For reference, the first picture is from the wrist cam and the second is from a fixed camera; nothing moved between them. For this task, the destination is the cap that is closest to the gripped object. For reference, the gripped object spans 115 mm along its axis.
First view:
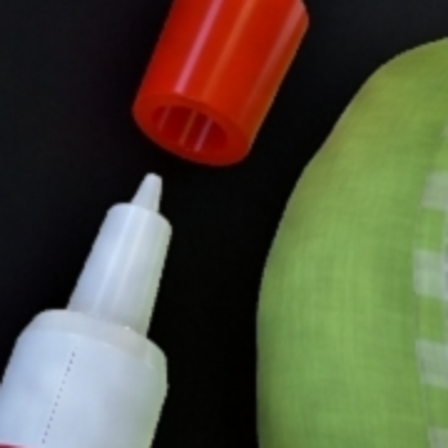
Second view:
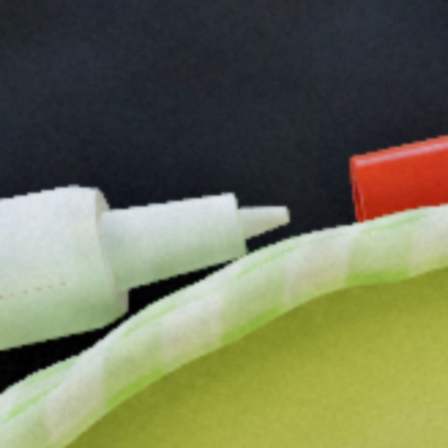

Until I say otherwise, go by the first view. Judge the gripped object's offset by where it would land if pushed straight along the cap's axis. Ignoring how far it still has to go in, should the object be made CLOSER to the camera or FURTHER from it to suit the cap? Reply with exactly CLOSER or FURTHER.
FURTHER

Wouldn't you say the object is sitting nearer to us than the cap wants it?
Yes

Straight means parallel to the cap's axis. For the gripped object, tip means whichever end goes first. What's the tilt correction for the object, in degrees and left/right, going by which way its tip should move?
5° right

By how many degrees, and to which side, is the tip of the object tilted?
5° to the left

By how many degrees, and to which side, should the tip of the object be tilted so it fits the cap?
5° to the right

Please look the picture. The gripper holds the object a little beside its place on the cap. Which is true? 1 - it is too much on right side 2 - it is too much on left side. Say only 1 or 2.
2
